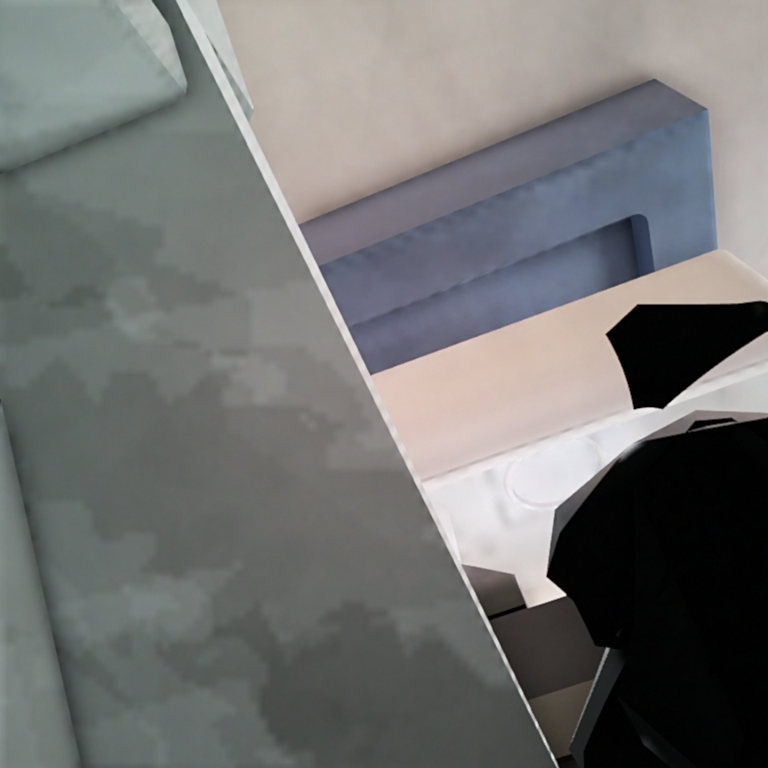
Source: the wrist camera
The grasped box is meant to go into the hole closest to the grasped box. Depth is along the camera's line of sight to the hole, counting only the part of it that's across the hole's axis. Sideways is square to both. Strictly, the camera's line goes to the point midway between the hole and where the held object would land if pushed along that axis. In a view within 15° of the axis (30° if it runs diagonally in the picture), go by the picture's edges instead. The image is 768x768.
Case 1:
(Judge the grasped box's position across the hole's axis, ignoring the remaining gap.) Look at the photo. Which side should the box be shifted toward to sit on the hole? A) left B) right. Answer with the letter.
A
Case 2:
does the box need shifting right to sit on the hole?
no
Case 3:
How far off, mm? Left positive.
-5.0 mm
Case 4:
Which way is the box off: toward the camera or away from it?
Toward the camera, 6.6 mm.
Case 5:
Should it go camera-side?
No.
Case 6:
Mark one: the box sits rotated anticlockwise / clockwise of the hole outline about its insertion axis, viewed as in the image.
clockwise
